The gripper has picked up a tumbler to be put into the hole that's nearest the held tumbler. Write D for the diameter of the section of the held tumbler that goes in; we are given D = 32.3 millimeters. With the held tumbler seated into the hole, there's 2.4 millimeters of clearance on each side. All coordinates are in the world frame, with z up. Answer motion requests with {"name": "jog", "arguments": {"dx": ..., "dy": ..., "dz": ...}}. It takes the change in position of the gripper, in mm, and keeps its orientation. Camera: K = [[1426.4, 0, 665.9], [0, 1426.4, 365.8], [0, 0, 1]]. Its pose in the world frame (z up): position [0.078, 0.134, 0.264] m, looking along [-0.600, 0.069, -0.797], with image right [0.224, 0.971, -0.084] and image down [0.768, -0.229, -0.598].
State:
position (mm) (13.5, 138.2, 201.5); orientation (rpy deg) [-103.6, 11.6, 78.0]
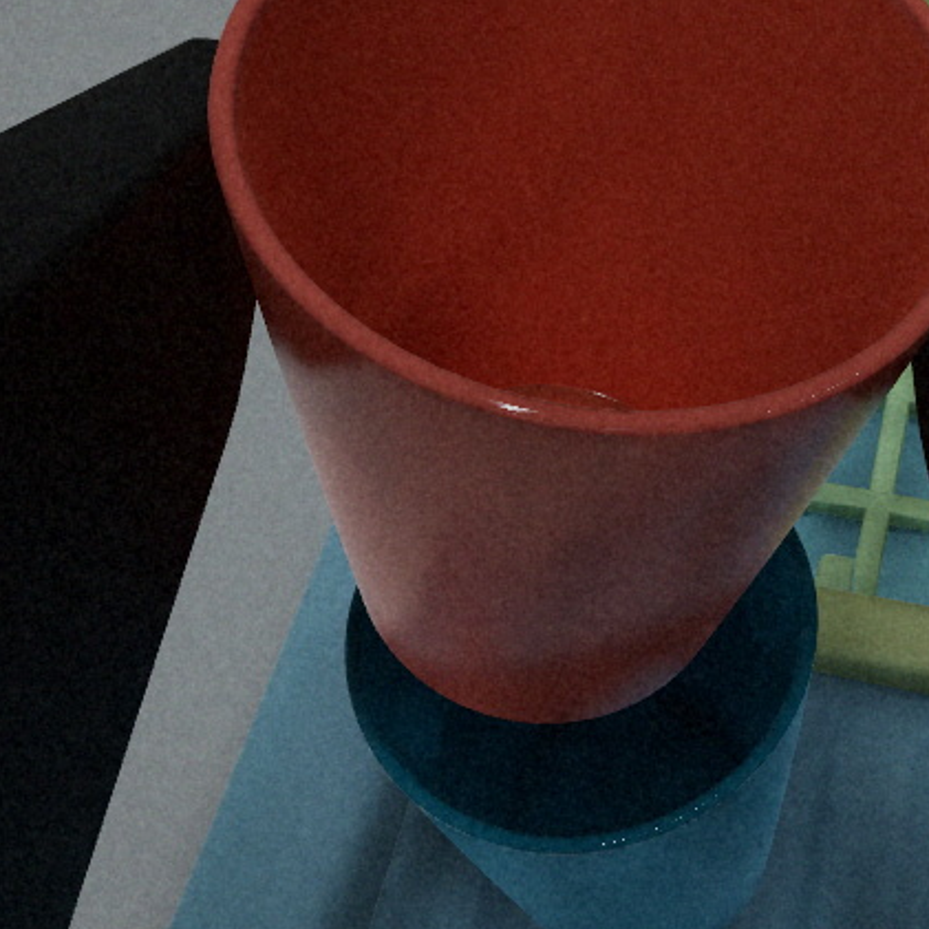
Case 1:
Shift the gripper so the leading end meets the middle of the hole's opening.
{"name": "jog", "arguments": {"dx": 2.7, "dy": 1.3, "dz": -7.5}}
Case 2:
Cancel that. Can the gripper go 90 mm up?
{"name": "jog", "arguments": {"dx": 0.0, "dy": 0.0, "dz": 90.0}}
